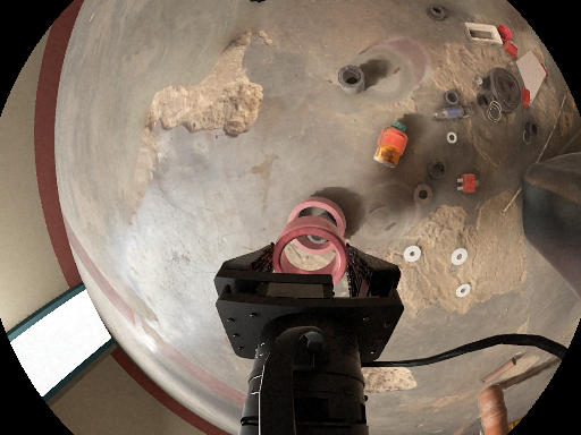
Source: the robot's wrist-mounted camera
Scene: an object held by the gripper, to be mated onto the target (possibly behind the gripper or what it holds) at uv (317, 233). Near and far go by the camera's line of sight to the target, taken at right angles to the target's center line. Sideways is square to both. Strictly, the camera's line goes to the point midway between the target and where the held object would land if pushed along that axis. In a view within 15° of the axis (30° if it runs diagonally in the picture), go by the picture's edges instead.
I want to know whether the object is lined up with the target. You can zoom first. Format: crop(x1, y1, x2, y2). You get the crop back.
crop(250, 190, 370, 310)
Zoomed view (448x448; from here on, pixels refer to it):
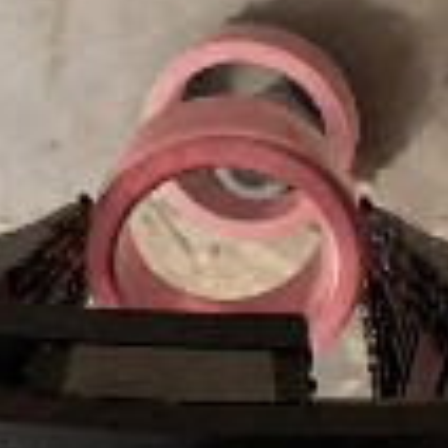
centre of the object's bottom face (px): (226, 215)
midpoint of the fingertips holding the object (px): (226, 223)
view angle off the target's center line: 26°
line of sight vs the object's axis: 27°

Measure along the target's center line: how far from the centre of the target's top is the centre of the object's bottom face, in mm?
Hard to tell at this size: probably 19 to 45 mm. A closer look would settle it.
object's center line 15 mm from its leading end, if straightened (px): (212, 241)
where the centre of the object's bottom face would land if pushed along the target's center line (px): (256, 161)

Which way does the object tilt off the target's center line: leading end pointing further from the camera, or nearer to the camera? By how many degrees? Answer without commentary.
6° further

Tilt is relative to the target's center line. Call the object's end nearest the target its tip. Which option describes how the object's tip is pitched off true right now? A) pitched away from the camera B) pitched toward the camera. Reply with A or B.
A

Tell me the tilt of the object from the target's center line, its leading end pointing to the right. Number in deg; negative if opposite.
-13
